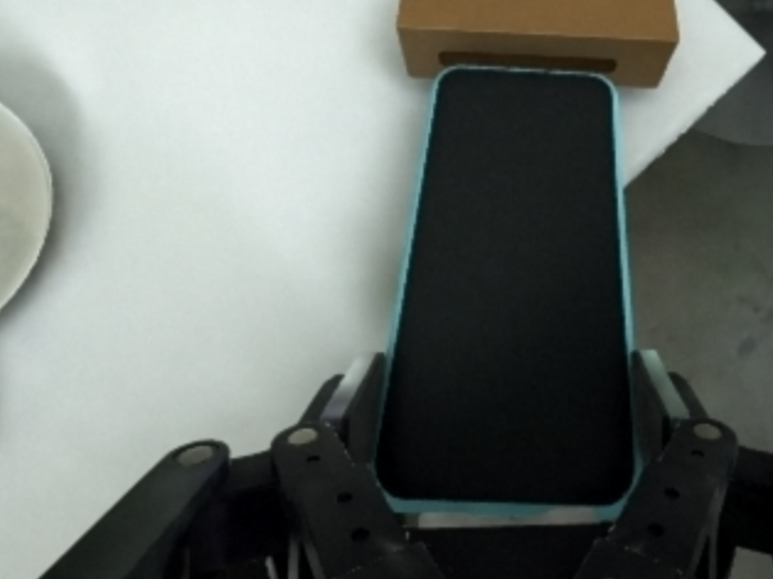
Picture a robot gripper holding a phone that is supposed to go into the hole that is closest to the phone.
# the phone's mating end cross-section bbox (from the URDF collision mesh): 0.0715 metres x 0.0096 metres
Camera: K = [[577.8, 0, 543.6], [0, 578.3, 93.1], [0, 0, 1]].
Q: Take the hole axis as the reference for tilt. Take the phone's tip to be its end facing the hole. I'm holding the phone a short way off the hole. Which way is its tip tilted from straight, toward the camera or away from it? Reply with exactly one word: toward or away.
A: away

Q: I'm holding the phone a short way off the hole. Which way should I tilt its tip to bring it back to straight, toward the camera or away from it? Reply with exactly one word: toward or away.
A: toward

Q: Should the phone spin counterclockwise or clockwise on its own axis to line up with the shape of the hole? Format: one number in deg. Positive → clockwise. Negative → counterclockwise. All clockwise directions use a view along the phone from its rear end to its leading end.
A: +1

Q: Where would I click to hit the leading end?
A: [526, 73]

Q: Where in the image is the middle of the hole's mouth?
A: [528, 62]

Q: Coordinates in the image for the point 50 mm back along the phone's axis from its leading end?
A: [520, 186]

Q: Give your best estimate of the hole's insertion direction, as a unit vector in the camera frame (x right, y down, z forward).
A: [0.01, -0.86, 0.51]

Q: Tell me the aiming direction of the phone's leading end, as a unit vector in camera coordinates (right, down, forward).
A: [0.02, -0.81, 0.59]

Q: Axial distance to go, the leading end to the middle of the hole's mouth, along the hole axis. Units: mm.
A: 7 mm

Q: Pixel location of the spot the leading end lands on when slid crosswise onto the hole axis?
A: [528, 77]

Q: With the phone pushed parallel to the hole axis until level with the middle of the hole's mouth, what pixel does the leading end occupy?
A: [526, 57]
